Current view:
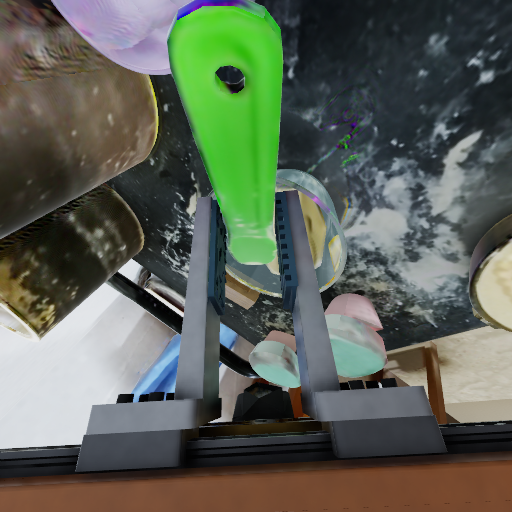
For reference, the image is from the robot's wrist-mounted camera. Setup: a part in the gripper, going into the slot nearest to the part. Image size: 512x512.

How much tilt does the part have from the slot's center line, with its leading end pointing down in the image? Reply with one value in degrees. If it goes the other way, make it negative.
-2

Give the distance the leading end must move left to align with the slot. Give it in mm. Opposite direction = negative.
11

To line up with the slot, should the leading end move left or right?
left

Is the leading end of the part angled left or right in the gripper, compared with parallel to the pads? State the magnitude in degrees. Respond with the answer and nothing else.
left, 1°

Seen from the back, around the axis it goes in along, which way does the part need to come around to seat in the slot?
Clockwise

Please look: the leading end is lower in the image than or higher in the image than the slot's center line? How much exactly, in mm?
higher, 1 mm

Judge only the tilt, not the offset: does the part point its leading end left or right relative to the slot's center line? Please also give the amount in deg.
right, 10°

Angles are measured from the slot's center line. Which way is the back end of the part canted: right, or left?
It's canted left.
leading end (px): [254, 262]
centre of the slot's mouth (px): [235, 279]
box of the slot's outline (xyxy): [216, 266, 253, 292]
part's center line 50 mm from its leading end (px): [251, 239]
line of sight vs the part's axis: 14°
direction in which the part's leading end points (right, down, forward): [0.03, 0.27, 0.96]

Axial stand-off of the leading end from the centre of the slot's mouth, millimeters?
Can't tell exactly when looking along the axis: about 46 to 70 mm. A side view would help.
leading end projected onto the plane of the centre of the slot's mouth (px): [247, 278]
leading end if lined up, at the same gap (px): [239, 264]
